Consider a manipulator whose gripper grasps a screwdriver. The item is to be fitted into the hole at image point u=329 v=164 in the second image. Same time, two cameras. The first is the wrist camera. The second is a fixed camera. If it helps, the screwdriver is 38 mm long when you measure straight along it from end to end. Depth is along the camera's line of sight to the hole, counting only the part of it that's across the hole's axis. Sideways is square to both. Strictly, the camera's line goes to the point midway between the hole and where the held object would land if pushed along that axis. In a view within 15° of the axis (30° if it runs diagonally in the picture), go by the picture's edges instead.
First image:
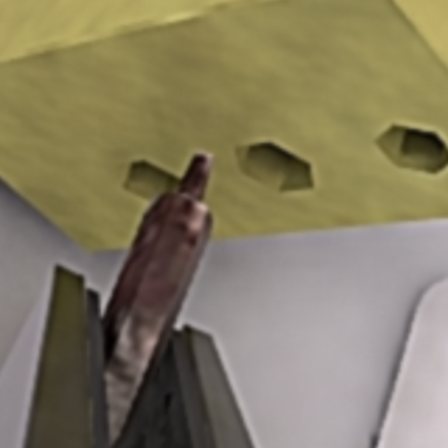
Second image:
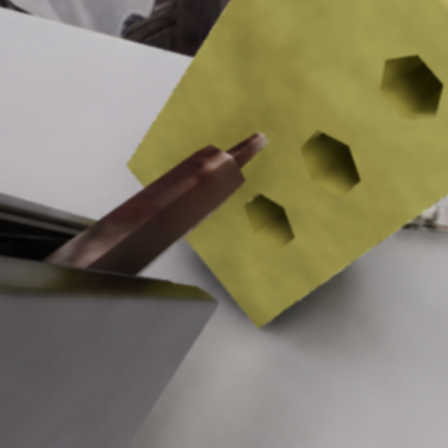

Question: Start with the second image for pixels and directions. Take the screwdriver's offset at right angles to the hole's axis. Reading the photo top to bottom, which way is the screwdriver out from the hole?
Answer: Toward the top
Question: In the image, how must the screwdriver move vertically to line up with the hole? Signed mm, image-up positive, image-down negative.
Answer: -8.9 mm
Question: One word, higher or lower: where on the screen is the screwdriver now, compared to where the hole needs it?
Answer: higher
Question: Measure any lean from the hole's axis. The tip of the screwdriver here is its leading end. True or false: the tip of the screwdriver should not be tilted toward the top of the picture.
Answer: True
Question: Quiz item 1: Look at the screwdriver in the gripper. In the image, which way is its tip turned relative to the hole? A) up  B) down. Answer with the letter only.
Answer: A
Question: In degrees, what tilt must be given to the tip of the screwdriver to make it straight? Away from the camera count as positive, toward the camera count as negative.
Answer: +6.7°
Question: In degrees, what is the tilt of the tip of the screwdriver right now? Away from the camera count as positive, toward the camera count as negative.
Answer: -6.7°
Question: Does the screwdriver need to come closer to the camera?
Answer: Yes.
